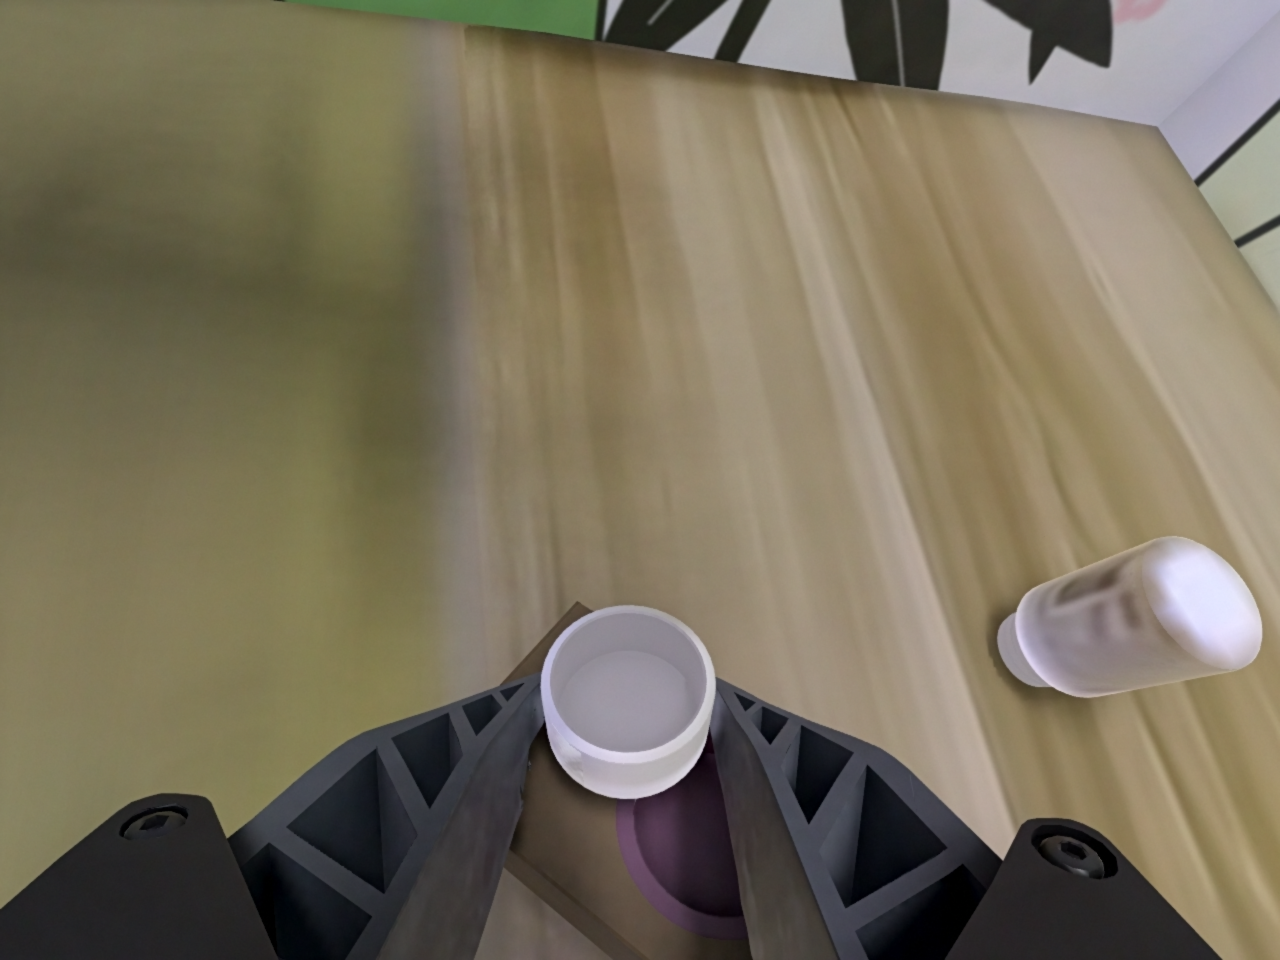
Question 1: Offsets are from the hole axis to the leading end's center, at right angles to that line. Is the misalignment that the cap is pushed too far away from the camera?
Yes

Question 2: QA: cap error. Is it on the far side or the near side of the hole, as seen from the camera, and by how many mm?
Far side, 6.1 mm

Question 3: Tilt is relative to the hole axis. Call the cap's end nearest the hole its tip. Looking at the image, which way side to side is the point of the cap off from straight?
Right

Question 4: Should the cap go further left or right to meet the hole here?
right

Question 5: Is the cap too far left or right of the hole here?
left
